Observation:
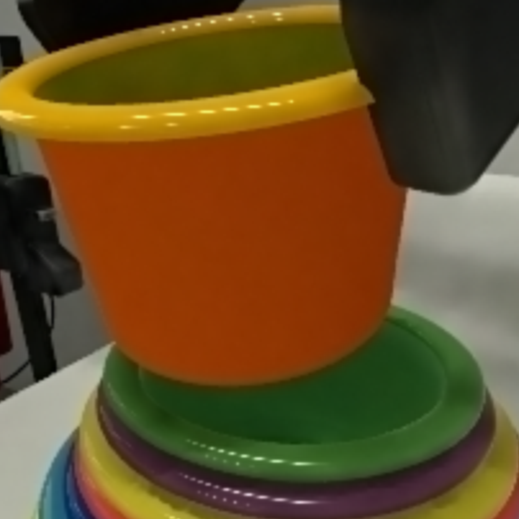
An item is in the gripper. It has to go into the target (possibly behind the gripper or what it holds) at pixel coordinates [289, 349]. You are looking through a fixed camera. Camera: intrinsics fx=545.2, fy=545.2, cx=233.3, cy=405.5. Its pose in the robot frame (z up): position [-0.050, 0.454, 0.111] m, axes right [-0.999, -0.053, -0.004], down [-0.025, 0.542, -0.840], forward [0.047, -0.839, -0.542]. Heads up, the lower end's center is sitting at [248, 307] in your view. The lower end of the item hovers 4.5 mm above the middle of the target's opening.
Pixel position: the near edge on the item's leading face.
[243, 394]
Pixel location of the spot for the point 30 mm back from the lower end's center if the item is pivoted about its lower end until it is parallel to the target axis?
[250, 78]
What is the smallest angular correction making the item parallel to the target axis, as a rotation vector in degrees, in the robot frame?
[10, -6, 0]
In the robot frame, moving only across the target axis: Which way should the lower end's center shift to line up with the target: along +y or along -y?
+y
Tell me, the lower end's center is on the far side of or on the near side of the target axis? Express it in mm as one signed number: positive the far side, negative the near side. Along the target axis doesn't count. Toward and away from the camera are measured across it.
5
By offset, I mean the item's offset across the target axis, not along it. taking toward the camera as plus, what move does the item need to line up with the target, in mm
+5 mm
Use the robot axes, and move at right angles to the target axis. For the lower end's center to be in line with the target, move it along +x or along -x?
-x
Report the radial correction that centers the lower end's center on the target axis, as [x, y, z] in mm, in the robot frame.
[-6.4, 4.8, 0.0]
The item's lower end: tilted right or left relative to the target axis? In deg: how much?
right, 6°
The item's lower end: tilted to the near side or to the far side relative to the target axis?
far side
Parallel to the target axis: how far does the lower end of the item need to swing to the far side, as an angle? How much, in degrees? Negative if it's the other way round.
-10
